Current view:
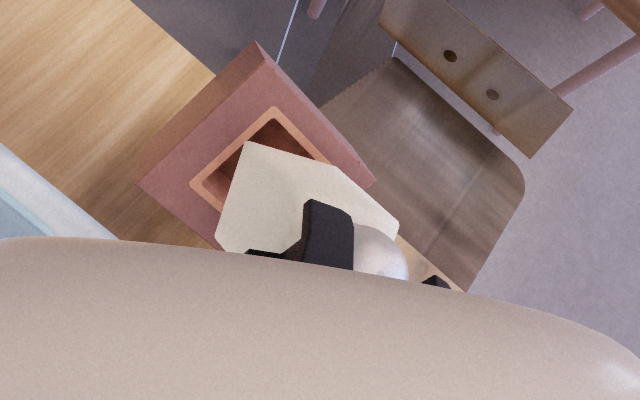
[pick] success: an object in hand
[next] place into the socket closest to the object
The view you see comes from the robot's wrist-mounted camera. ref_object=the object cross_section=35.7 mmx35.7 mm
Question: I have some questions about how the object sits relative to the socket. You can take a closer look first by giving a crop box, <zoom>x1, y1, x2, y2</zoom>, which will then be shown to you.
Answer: <zoom>140, 100, 360, 320</zoom>
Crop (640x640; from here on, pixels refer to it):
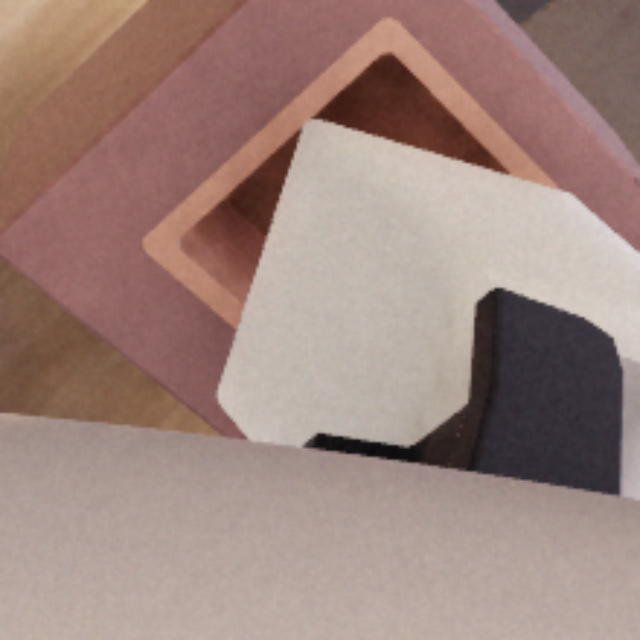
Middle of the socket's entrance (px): x=379, y=241
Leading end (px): x=395, y=292
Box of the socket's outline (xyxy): [173, 46, 575, 416]
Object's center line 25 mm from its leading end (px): x=460, y=359
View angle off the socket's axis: 25°
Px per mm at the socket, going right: 7.8
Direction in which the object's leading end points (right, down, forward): [-0.35, -0.28, 0.89]
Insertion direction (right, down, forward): [-0.20, -0.43, 0.88]
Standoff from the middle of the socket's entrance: 15 mm
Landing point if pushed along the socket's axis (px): x=381, y=243
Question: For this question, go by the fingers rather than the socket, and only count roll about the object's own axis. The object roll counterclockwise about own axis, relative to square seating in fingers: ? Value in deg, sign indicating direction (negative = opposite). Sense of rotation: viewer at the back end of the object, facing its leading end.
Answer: 18
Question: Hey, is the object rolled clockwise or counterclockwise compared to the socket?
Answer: Counterclockwise
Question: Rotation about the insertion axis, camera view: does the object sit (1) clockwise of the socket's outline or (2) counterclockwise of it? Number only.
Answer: 2
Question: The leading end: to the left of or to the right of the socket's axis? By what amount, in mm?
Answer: 0 mm
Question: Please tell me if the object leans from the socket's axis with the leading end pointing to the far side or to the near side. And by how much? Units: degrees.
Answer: Far side, 6°
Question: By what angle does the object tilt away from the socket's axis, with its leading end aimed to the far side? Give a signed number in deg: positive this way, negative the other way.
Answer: 6
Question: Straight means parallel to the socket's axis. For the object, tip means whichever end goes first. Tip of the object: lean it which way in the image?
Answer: Right
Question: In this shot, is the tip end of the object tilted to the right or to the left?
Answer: It's tilted to the left.
